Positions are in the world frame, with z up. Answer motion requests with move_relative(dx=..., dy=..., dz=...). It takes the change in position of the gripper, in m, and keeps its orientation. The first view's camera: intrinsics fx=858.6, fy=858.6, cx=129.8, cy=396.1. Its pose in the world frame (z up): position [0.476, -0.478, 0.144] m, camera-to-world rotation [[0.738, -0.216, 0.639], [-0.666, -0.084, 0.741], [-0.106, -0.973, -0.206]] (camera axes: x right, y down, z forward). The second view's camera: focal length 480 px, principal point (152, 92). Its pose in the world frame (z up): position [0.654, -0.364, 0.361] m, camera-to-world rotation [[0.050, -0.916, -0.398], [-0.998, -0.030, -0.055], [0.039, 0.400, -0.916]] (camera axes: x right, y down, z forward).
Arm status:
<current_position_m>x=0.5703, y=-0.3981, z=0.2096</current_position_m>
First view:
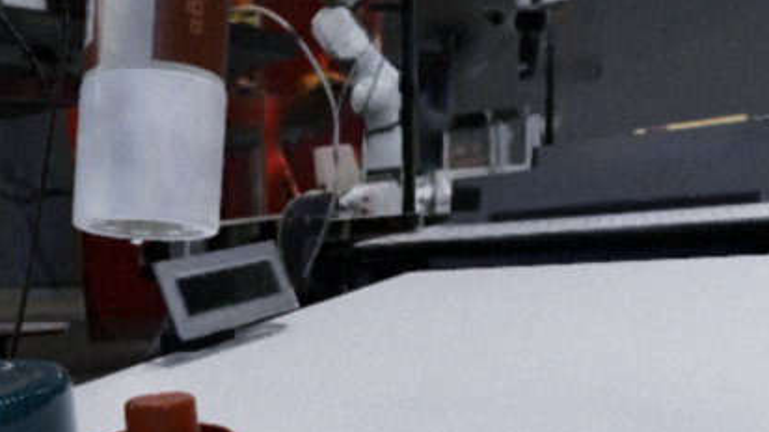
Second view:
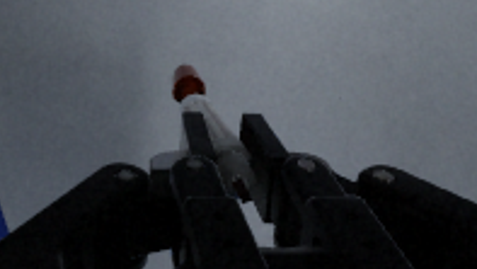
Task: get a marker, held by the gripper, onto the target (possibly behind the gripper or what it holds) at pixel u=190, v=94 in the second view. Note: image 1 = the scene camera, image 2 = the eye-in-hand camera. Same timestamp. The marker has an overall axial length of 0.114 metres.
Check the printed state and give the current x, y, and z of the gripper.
x=0.5703, y=-0.3981, z=0.2096
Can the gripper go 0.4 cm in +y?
move_relative(dx=0.0000, dy=0.0040, dz=0.0000)
